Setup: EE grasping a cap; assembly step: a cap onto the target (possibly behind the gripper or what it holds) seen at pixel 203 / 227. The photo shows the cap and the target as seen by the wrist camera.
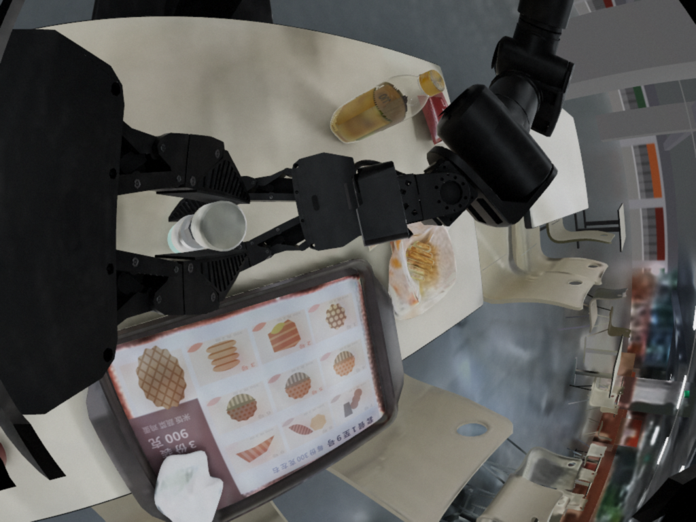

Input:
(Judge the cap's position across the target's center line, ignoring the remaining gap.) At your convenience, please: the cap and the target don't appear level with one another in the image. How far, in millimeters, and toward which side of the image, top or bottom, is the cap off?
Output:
Toward the bottom, 5 mm
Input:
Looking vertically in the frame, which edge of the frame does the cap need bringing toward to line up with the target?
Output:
The top edge
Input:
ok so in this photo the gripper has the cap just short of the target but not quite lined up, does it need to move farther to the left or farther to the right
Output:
farther to the right
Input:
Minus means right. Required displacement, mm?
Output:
-5 mm
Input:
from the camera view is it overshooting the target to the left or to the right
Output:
to the left
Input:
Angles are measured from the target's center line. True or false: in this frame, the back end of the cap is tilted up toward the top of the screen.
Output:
False
